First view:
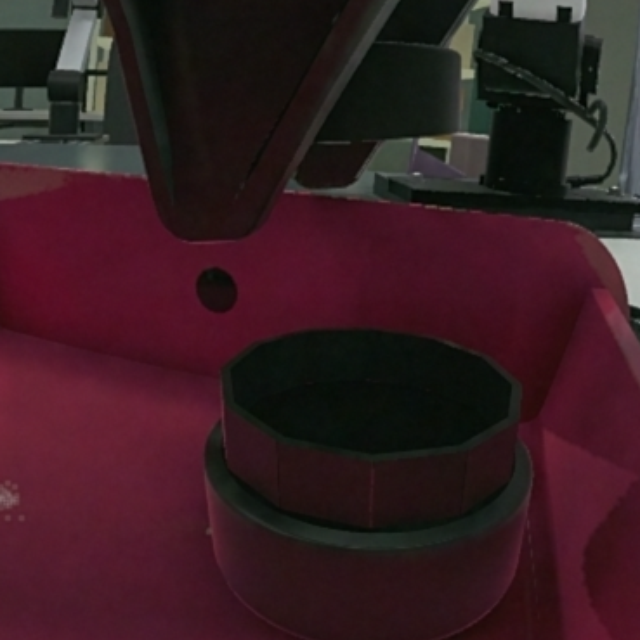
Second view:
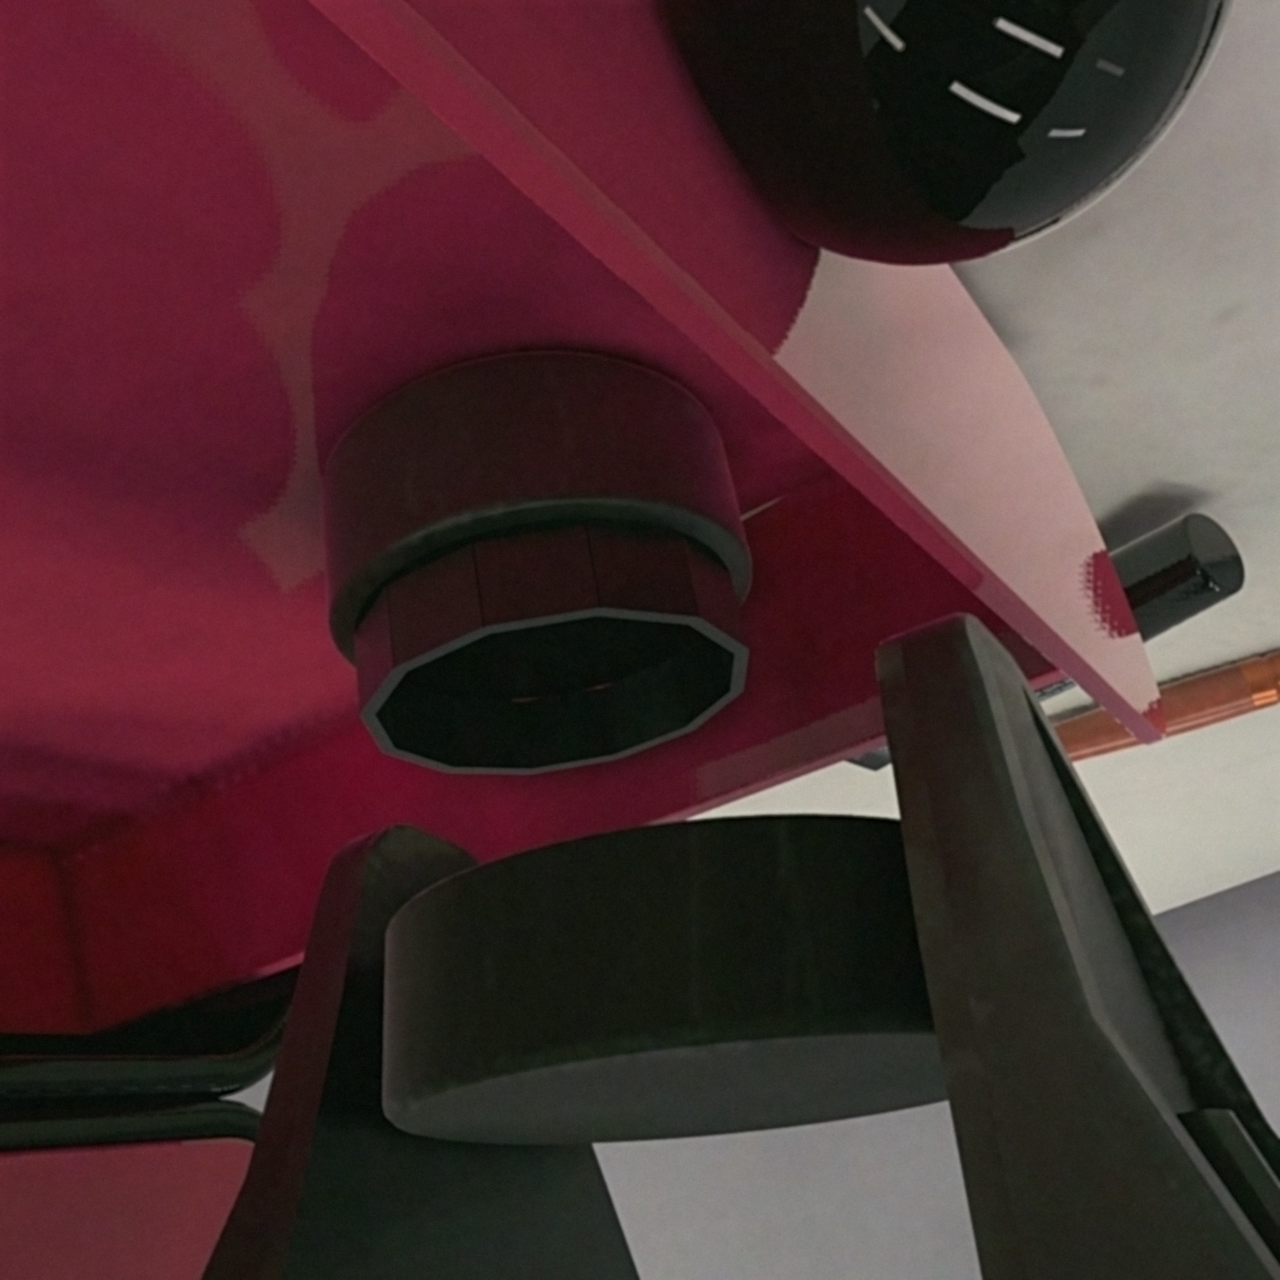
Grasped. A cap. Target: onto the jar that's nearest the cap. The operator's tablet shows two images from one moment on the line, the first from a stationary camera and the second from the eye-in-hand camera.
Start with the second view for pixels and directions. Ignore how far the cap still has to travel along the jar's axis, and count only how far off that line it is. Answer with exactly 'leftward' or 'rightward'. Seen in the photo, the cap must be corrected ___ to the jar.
leftward
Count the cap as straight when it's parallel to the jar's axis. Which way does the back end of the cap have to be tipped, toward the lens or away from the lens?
Away from the lens
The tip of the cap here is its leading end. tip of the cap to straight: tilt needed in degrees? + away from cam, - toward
-3.0°
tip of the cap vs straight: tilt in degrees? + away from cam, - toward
+3.0°
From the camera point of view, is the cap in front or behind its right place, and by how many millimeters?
In front, 25 mm
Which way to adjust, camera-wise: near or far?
Far.
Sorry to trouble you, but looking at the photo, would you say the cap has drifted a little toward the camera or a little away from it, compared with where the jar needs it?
toward
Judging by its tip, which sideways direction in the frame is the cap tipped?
Right
